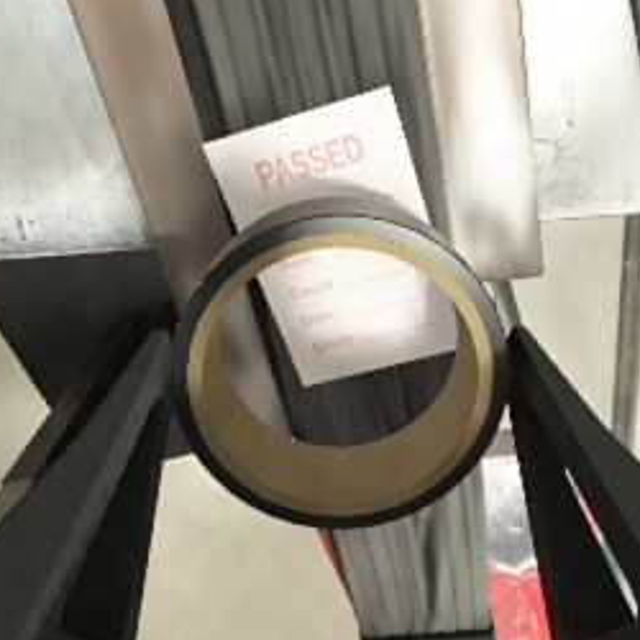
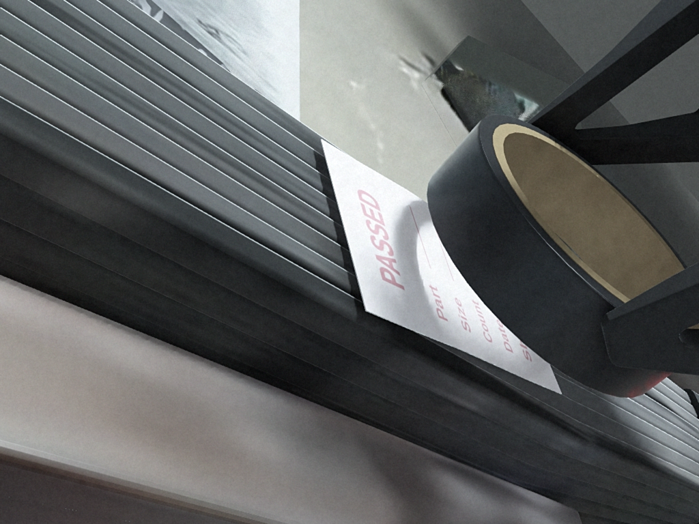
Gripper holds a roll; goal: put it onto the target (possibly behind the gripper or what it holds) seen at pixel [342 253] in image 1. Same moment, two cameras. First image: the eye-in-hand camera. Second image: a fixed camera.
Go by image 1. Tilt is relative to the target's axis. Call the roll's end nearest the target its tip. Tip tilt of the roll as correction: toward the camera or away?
As correction, the tip should be tilted 11° toward the camera.
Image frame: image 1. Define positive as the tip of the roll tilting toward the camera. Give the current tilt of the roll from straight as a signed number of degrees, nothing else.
-11
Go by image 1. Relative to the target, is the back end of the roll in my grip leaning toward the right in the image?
Yes
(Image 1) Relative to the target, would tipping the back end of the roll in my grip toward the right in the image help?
No
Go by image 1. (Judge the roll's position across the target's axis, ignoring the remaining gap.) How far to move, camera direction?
17.7 mm toward the camera.
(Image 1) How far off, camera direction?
17.7 mm too far from the camera.
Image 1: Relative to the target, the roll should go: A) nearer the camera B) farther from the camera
A
